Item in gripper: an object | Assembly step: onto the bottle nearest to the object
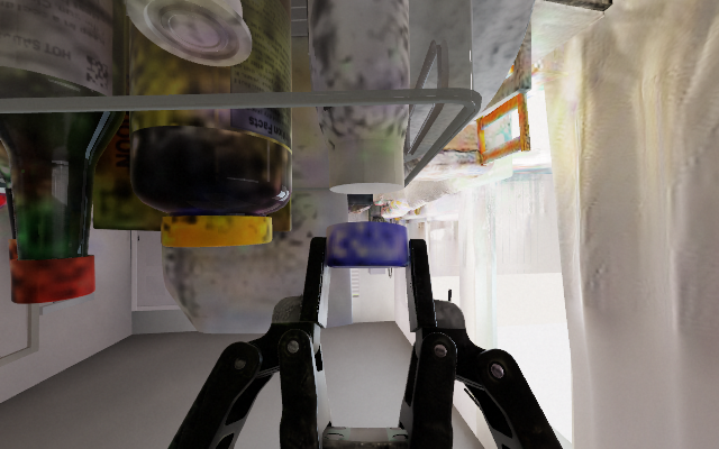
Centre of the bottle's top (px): (366, 189)
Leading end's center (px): (366, 229)
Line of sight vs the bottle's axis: 82°
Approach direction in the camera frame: [-0.01, -1.00, 0.01]
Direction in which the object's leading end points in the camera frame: [0.00, -0.98, 0.19]
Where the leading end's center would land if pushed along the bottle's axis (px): (366, 189)
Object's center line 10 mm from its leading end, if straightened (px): (367, 250)
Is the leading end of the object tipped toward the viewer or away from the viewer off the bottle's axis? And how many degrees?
10° away
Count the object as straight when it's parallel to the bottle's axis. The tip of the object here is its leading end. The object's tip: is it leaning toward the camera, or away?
away
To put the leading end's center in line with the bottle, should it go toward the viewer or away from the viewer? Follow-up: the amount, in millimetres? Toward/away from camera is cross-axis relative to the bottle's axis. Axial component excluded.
Hard to tell from this view: probably between 2.0 mm toward and 13.0 mm away. I'd look again from closer, or from another side.
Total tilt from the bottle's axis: 10°
